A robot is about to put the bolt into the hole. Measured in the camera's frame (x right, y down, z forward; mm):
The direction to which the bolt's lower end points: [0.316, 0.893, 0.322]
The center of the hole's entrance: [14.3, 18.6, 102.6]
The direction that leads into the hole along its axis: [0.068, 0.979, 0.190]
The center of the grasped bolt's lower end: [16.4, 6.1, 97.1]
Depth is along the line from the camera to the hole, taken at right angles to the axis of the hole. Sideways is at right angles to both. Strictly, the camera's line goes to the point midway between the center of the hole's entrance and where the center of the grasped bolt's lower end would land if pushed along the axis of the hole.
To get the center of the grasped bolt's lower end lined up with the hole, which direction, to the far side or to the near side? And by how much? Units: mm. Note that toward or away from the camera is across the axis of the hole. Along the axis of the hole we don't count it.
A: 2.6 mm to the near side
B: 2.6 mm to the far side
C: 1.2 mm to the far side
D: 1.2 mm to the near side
B

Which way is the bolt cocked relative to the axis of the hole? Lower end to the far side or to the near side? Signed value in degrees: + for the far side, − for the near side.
10.6

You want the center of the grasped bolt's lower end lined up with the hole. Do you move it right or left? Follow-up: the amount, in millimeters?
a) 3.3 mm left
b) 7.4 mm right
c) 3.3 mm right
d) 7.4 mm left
a

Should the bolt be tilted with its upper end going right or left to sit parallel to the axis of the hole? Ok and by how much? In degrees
13.2° right
